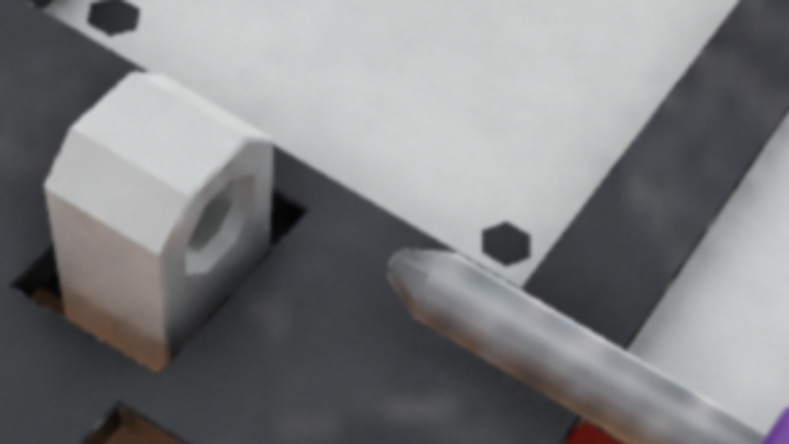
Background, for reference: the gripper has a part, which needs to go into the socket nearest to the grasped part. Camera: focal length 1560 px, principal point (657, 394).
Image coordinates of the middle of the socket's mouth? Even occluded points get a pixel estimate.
(220, 224)
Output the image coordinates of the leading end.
(394, 261)
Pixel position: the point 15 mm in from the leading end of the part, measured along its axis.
(547, 350)
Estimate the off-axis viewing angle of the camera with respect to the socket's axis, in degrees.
70
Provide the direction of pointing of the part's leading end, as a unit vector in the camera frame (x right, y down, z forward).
[-0.86, -0.50, 0.12]
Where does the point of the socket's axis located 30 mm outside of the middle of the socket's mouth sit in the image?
(511, 396)
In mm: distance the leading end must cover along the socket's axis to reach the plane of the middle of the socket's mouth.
16.7 mm
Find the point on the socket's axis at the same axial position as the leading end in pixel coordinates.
(381, 319)
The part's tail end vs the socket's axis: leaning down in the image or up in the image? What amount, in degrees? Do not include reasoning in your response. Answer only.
0°
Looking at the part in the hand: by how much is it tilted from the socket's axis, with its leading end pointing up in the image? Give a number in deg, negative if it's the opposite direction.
0
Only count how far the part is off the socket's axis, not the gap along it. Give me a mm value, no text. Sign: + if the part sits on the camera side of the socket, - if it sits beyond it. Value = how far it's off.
6.6
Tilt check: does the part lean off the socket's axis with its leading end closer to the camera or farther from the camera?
Farther
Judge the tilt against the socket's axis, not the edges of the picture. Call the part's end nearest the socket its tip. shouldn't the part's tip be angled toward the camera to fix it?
yes
